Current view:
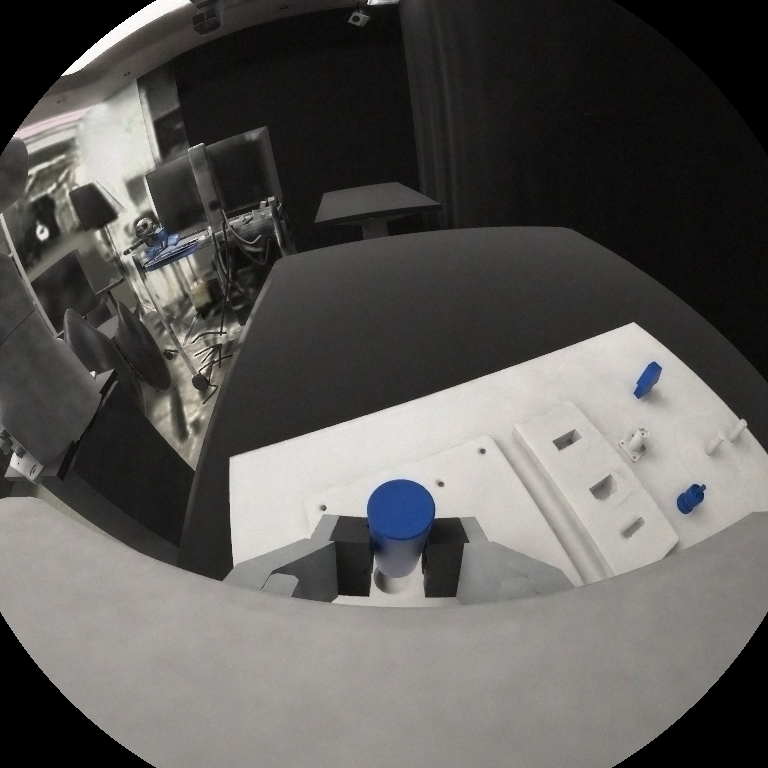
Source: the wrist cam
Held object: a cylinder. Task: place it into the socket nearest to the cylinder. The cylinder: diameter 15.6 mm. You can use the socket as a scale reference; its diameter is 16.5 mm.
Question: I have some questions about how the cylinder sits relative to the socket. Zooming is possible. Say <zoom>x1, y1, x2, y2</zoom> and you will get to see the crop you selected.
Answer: <zoom>300, 490, 440, 630</zoom>
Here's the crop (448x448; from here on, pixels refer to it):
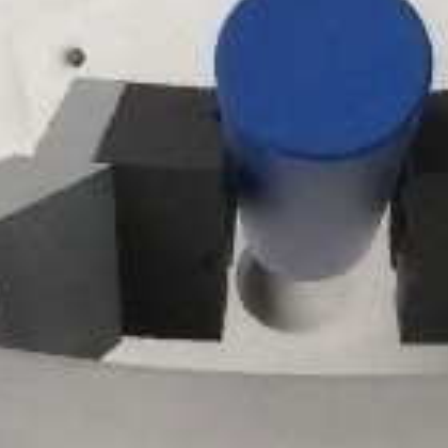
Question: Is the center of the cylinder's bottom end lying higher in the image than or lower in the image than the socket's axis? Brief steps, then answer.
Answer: Bottom at (309, 218), socket at (296, 276)
Gap along the axis ≈ 27.7 mm
Pushed straight in, it lands at (325, 263)
Its miss has a component of 11.4 px toward the top of the picture
Scale that way ≈ 6.68 px/mm
Offset = 11.4 / 6.68 = 1.7 mm
Final answer: higher
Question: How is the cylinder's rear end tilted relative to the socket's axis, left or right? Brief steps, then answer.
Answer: Bottom at (309, 218)
30 mm back along its center line: (316, 139)
If it were straight, that would be at (280, 138)
The difference has a component of 35.9 px right
At about 11.48 px/mm, that's 35.9 / 11.48 = 3.1 mm
Its rear end leans asin(3.1 / 30) = 6° that way, so its bottom points left
Final answer: right
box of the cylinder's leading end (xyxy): [240, 156, 377, 282]
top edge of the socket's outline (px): (295, 221)
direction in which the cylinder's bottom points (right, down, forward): [0.01, 0.72, 0.69]
